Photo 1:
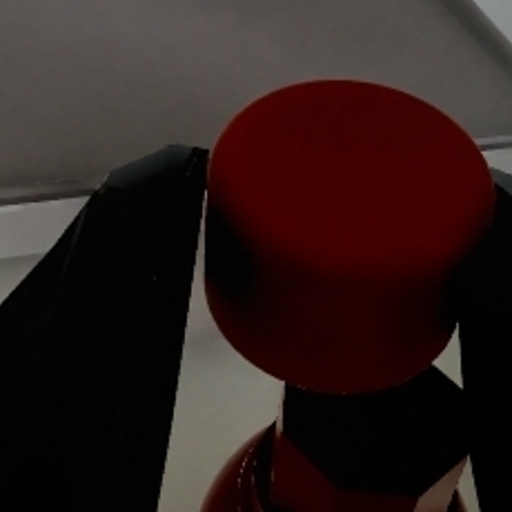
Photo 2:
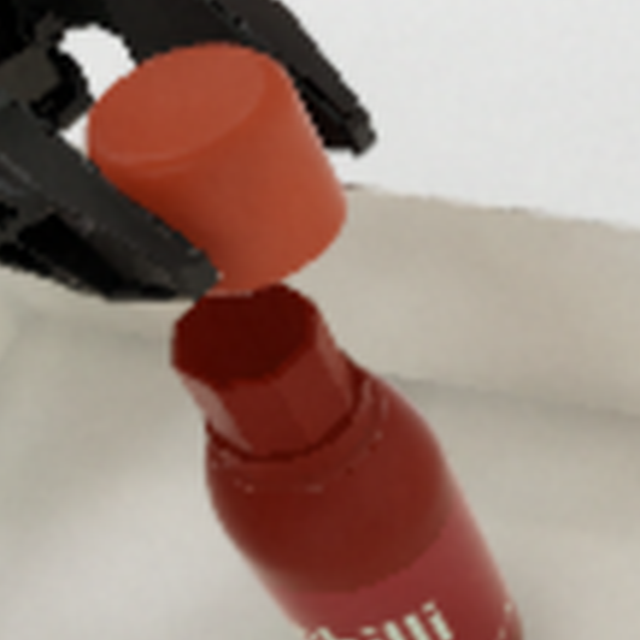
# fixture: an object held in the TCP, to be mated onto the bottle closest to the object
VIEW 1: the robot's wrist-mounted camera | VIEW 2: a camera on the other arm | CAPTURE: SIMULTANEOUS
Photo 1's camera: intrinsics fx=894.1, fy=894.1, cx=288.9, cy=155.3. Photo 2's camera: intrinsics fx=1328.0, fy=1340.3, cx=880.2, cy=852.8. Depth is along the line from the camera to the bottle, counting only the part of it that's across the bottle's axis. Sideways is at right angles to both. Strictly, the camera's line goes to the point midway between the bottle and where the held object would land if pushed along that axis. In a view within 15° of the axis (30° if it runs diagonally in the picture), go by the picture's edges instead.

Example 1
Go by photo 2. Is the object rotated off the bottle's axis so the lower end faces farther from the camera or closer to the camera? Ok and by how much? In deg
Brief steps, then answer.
Lower end at (252,228)
20 mm back along its center line: (181,102)
If it were straight, that would be at (189,108)
The difference has a component of 9.5 px farther from the camera
At about 4.72 px/mm, that's 9.5 / 4.72 = 2.0 mm
Its tail end leans asin(2.0 / 20) = 6° that way, so its lower end points closer to the camera
Answer: Closer, 6°
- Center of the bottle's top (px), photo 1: (375,408)
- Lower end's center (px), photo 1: (332,282)
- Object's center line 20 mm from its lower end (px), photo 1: (354,162)
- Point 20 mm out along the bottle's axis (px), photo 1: (406,300)
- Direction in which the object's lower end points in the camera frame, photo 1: [-0.08, 0.72, 0.69]
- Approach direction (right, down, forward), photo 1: [-0.11, 0.78, 0.61]
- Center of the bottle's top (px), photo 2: (244,333)
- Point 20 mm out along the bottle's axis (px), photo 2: (184,231)
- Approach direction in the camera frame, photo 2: [0.02, 0.41, 0.91]
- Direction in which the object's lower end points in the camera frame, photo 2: [0.09, 0.48, 0.87]
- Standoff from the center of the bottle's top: 16.8 mm
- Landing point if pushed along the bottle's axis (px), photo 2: (298,313)
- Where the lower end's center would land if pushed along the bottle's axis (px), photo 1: (313,372)
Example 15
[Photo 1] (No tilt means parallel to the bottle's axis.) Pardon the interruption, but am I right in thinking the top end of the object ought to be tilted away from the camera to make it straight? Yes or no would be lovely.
Yes
